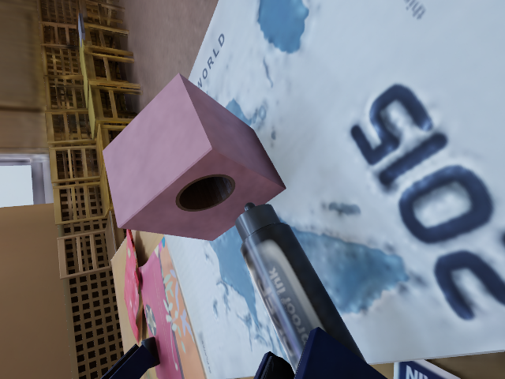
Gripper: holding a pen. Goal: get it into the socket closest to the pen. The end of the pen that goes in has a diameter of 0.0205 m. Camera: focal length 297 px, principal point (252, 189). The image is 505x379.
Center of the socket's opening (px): (206, 194)
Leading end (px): (247, 203)
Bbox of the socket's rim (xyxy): [179, 176, 231, 209]
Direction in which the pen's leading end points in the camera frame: [-0.42, -0.79, 0.44]
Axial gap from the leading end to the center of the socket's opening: 10.0 mm
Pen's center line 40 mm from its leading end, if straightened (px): (294, 303)
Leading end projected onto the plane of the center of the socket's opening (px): (238, 183)

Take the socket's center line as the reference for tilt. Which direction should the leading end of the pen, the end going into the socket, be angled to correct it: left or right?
right

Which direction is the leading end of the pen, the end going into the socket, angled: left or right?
left

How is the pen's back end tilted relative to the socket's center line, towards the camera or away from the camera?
Away

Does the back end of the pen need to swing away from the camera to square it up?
No

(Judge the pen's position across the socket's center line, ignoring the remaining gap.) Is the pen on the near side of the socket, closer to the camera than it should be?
No

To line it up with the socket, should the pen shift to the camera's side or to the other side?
the camera's side
